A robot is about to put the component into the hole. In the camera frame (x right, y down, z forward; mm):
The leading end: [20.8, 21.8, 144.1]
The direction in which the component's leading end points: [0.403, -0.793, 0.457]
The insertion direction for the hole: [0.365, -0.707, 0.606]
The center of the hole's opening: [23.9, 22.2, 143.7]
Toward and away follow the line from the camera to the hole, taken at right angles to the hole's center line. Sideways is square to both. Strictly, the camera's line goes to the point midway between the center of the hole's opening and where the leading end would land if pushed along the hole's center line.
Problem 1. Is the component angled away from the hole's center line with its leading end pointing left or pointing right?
Right
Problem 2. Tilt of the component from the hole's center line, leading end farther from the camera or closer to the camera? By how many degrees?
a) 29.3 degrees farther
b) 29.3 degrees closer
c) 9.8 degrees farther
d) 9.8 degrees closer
d
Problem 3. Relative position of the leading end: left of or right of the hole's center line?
Left
